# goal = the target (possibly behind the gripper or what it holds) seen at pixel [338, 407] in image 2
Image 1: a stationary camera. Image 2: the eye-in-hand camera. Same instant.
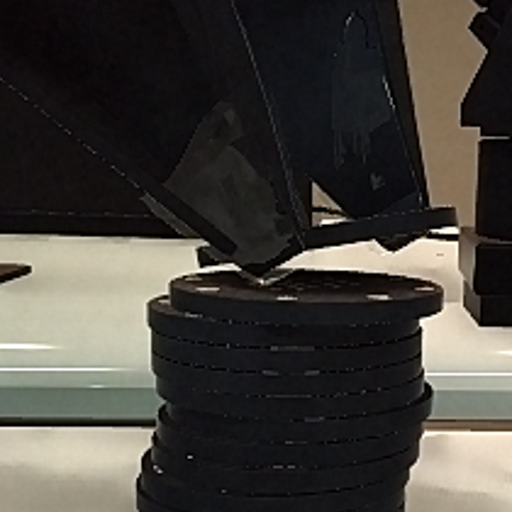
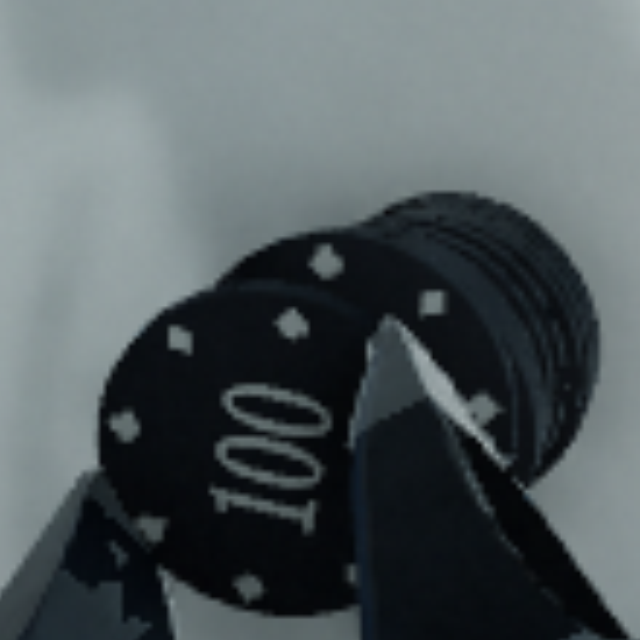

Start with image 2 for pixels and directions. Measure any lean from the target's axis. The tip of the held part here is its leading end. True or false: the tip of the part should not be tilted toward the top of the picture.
True
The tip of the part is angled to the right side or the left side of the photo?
It is angled to the left side.
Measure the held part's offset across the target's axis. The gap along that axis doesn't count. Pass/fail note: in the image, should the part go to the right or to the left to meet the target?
To the right
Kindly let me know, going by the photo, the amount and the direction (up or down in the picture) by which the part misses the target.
Down, 3.5 mm
